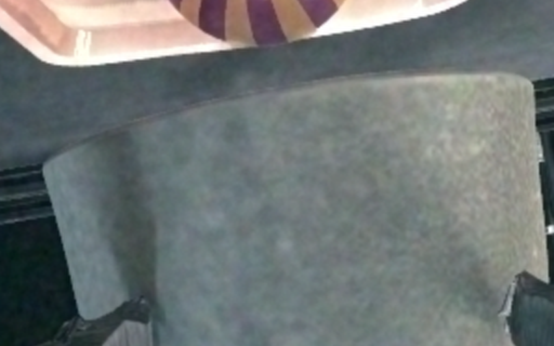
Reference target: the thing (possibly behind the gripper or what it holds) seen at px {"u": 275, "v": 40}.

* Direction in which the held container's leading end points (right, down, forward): [-0.16, -0.99, -0.02]
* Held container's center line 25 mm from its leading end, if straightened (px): (307, 225)
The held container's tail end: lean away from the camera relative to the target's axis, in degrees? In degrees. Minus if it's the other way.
0
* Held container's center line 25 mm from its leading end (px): (306, 225)
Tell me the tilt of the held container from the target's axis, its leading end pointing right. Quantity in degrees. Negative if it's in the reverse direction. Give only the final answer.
0
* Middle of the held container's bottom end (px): (291, 131)
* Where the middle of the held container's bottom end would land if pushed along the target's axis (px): (275, 38)
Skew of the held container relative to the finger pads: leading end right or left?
Left
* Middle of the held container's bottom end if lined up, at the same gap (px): (291, 132)
